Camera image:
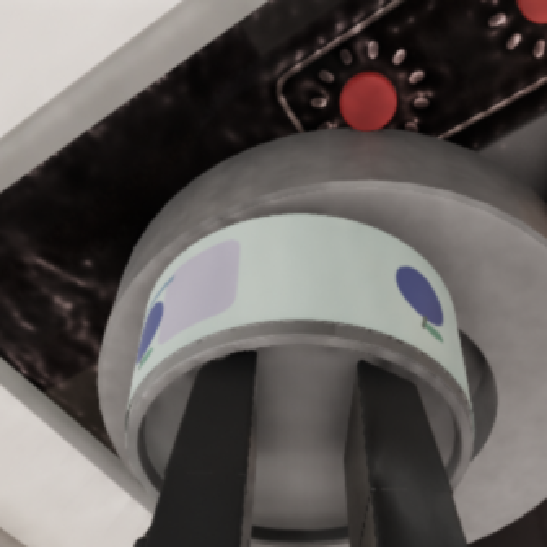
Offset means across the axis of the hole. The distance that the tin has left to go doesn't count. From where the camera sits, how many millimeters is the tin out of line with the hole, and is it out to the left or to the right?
11.1 mm, to the left
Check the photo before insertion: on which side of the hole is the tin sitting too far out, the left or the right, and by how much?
The left, 11.1 mm
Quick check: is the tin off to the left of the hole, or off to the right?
It's off to the left.
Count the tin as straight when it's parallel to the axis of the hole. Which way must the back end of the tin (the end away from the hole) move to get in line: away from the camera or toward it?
Toward it
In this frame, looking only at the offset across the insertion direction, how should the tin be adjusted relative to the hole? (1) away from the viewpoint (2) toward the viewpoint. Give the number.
1
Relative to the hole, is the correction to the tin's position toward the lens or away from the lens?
Away from the lens
